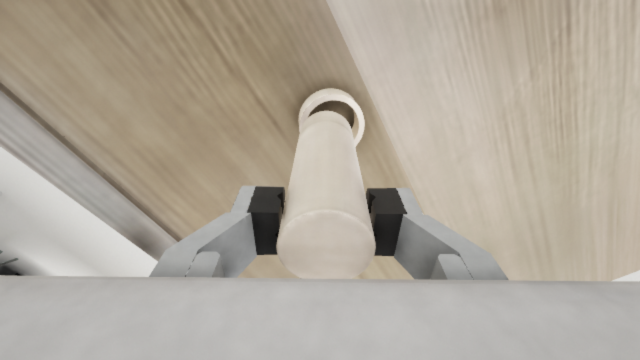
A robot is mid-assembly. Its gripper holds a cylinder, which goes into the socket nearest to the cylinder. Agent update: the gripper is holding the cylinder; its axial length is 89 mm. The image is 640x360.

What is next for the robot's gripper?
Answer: Tilt the cylinder's tail end 6 degrees right, pivoting on its leading end. Move the cylinder 5.2 mm right and 2.4 mm to the far side. Then push it straight in.
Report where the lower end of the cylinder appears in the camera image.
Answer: (325, 136)
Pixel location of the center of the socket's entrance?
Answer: (332, 127)
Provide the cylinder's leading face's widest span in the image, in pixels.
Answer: 52
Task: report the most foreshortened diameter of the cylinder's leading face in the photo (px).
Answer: 49
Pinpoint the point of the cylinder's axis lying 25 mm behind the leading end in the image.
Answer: (326, 155)
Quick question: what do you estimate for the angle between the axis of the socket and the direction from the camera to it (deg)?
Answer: 22
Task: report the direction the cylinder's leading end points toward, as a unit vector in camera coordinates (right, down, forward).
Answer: [0.01, -0.51, 0.86]
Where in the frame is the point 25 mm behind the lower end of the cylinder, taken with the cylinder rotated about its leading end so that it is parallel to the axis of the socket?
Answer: (331, 155)
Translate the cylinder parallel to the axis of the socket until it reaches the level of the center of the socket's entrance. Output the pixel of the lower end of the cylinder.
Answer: (323, 126)
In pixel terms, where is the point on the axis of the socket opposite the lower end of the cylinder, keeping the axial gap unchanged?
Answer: (335, 136)
